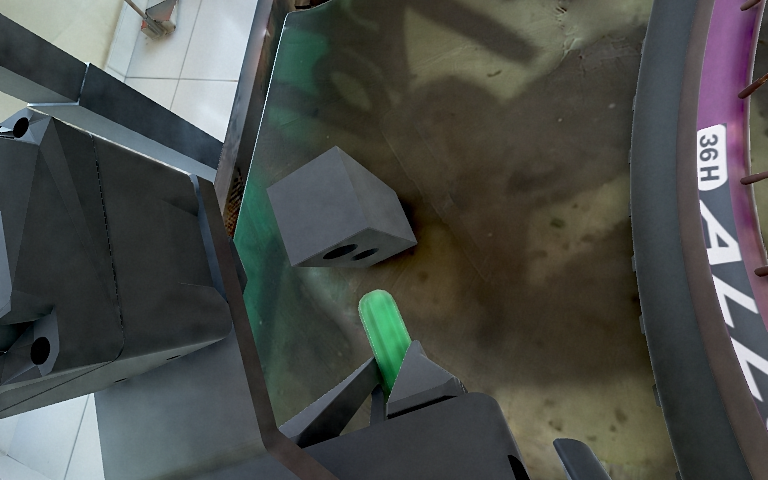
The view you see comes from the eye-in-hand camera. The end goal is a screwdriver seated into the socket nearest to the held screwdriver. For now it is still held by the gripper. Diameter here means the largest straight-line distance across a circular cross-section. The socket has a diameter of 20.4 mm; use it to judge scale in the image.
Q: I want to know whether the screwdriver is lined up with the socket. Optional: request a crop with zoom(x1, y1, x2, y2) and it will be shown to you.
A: zoom(240, 170, 440, 370)
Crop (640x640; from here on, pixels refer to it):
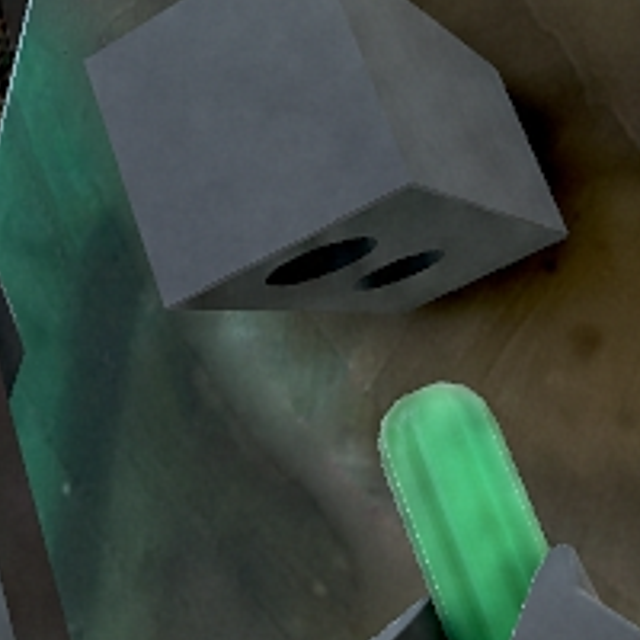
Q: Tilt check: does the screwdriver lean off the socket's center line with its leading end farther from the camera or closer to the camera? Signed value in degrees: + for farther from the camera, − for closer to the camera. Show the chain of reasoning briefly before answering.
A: If it were straight, the screwdriver would be seen about 85° from end-on
It's seen about 84° from end-on
Its back end leans 85 - 84 = 1° closer to the camera, so its leading end points farther from the camera
Final answer: 1
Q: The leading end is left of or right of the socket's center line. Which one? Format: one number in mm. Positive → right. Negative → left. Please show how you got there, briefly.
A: Leading end at [418, 390], socket at [322, 262]
Gap along the axis ≈ 27.2 mm
Pushed straight in, it lands at [361, 239]
Its miss has a component of 44.4 px right
Scale that way ≈ 5.86 px/mm
Offset = 44.4 / 5.86 = 7.6 mm
Final answer: 7.6
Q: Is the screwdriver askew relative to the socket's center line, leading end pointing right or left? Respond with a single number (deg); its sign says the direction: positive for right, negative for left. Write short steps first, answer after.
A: Leading end at [418, 390]
30 mm back along its center line: [489, 570]
If it were straight, that would be at [488, 570]
The difference has a component of 1.6 px right
At about 6.46 px/mm, that's 1.6 / 6.46 = 0.2 mm
Its back end leans asin(0.2 / 30) = 0° that way
Final answer: 0
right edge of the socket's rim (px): [378, 241]
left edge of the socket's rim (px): [265, 283]
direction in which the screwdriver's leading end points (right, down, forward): [-0.38, -0.89, 0.25]
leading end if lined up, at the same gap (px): [377, 409]
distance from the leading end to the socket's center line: 9.5 mm
